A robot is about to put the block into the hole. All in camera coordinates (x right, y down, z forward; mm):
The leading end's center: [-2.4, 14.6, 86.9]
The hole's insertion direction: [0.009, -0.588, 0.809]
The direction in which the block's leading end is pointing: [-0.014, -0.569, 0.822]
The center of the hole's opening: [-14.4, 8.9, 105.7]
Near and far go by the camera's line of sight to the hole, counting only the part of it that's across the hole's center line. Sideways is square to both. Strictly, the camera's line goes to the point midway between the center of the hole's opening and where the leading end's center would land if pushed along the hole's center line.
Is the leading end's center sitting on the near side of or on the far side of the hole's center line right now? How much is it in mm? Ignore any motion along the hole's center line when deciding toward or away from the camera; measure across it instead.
near side, 8.0 mm
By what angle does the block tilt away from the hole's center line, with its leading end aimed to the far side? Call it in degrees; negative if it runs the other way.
1.5
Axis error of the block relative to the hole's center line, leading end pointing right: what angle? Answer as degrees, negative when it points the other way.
-1.1
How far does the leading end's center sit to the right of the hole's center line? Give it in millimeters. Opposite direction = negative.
11.3
